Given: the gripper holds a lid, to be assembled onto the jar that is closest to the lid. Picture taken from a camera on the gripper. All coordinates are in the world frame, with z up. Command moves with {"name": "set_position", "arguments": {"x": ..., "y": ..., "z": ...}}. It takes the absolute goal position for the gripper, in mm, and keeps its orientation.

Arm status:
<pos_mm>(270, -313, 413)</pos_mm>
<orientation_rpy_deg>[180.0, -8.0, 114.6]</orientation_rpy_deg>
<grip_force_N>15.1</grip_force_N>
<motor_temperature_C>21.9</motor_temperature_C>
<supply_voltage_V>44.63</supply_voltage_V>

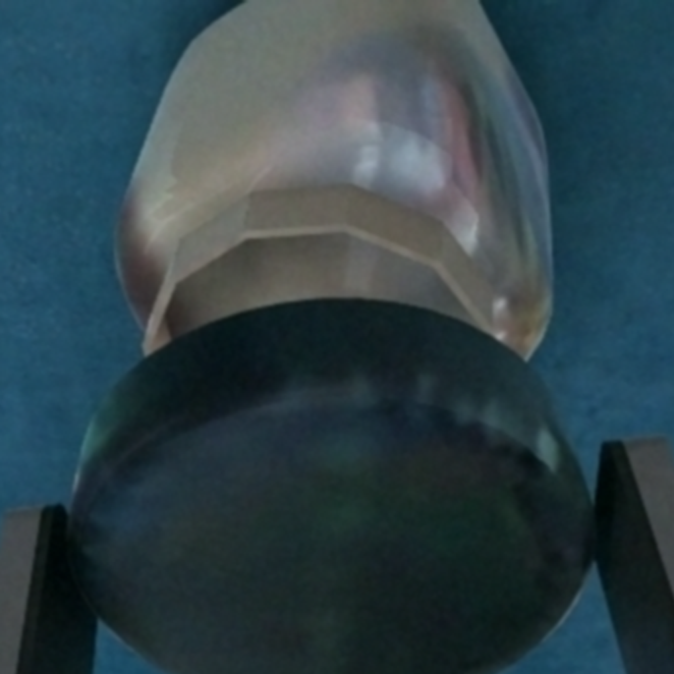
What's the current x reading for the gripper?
270
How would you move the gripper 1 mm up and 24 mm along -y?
{"name": "set_position", "arguments": {"x": 270, "y": -337, "z": 414}}
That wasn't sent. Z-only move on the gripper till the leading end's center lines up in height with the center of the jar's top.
{"name": "set_position", "arguments": {"x": 270, "y": -313, "z": 368}}
